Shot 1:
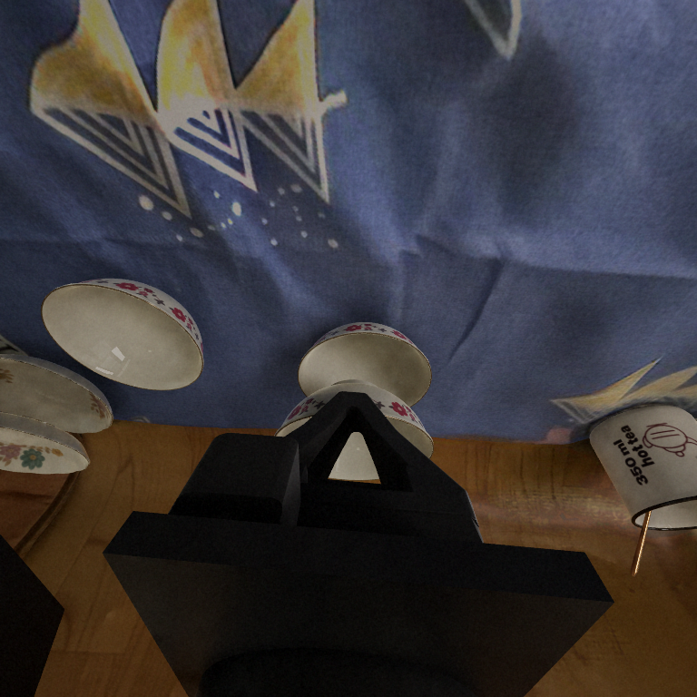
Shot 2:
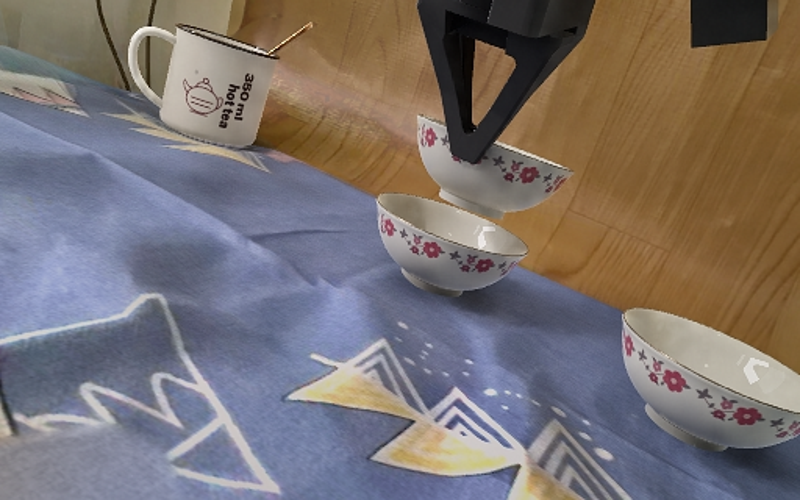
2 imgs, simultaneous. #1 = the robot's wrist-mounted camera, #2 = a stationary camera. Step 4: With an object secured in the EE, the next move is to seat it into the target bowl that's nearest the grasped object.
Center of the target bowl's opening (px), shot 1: (363, 382)
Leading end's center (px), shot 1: (353, 396)
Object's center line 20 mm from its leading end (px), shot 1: (353, 424)
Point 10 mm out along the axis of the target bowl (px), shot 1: (363, 394)
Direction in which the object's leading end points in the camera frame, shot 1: [0.03, -0.74, 0.67]
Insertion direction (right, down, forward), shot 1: [0.04, -0.70, 0.71]
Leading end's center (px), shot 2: (470, 206)
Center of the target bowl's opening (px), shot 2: (453, 222)
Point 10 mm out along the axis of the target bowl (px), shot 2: (458, 205)
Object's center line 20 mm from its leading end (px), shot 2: (483, 173)
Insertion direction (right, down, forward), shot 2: [-0.32, 0.91, 0.27]
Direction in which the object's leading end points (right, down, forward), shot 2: [-0.34, 0.92, 0.22]
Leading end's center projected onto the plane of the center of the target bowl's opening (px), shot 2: (463, 226)
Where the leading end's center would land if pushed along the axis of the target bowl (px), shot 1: (354, 382)

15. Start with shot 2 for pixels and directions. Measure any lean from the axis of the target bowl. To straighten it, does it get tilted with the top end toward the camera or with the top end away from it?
Top toward

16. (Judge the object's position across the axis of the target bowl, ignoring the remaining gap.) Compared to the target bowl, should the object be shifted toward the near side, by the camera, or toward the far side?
Toward the far side, 2 mm.

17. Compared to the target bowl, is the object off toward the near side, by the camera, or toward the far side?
Toward the near side, 2 mm.

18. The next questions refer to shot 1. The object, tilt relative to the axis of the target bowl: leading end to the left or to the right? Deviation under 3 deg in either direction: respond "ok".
ok
